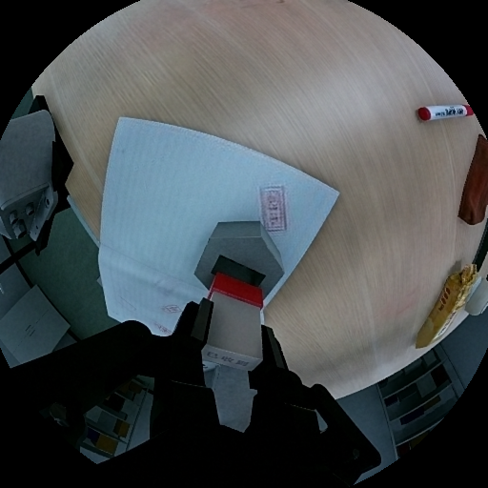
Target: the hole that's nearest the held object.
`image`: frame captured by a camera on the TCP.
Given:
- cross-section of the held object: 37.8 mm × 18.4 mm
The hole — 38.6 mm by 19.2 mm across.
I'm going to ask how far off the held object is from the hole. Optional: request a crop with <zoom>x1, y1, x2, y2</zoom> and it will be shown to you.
<zoom>160, 230, 340, 410</zoom>
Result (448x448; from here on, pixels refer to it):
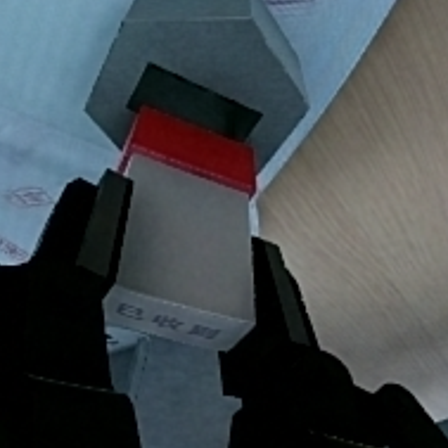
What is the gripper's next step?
Swing the held object's back end 5 degrees to the far side, pivoting on its leading end. Roll it 3 degrees clockwise, as seen from its back end. Move the held object 12.3 mm to the near side. Then guide it straight in.
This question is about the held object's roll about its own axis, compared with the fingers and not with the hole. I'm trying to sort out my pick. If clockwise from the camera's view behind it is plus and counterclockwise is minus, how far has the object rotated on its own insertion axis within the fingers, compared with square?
-7°
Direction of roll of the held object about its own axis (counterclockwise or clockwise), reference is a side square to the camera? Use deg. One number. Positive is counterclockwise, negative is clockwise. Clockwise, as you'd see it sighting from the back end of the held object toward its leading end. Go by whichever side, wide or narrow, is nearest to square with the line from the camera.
-17
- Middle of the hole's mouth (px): (193, 111)
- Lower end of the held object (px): (188, 148)
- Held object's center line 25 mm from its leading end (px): (182, 200)
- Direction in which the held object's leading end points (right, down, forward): [0.03, -0.36, 0.93]
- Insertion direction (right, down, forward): [0.06, -0.44, 0.90]
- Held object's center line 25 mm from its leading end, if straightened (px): (179, 205)
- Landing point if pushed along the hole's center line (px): (189, 142)
